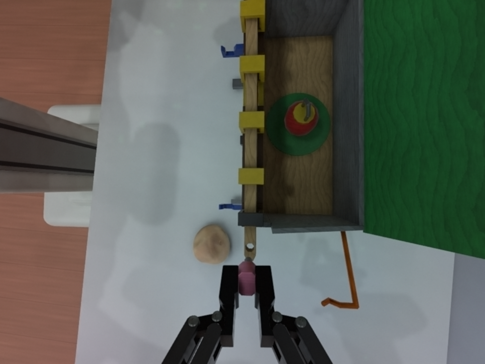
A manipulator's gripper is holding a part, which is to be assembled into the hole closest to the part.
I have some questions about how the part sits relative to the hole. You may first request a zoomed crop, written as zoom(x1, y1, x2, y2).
zoom(210, 200, 310, 300)
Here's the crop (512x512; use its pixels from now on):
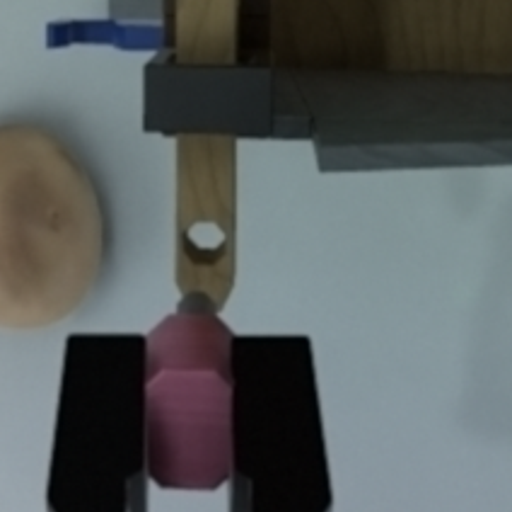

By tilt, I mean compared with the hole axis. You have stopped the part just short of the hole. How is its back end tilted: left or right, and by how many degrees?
Right, 3°

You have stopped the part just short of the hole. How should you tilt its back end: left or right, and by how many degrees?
Left, 3°

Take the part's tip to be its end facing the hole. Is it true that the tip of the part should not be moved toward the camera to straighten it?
Yes

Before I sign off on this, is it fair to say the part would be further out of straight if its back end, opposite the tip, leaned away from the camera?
Yes

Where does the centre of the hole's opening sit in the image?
[204, 243]

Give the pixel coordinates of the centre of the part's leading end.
[197, 298]

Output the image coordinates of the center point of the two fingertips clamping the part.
[189, 367]

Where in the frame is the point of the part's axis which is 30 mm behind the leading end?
[188, 420]

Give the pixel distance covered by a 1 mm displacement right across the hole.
6.7

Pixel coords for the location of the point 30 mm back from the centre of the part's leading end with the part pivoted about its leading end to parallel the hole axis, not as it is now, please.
[179, 393]

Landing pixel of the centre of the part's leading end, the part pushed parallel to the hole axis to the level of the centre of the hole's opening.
[208, 241]

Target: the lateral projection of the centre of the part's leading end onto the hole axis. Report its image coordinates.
[193, 300]
